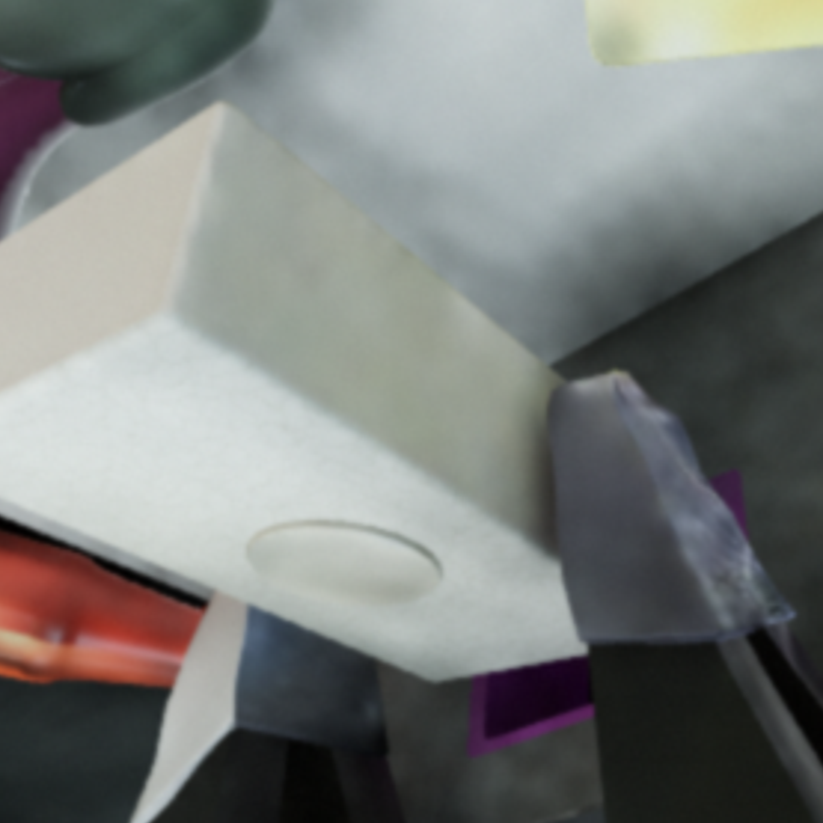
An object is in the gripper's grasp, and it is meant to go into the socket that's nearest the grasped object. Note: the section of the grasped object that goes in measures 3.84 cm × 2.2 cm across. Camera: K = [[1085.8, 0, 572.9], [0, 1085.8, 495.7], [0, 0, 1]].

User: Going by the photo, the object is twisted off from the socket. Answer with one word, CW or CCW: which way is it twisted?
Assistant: CW
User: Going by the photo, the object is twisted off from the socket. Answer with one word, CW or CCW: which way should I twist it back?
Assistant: CCW
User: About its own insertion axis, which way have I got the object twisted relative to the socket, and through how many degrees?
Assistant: Clockwise, through 7 degrees.
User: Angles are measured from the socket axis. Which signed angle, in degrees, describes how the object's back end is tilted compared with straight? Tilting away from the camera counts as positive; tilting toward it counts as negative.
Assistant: -7°
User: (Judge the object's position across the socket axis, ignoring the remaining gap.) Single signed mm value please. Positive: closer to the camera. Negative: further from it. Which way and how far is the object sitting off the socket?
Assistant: 1.5
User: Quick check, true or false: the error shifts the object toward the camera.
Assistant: True
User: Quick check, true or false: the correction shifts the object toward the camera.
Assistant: False
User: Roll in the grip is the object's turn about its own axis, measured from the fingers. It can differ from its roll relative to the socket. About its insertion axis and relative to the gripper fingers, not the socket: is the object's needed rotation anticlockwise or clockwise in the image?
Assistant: anticlockwise
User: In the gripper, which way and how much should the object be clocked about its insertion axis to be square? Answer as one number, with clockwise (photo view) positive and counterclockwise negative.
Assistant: -7°
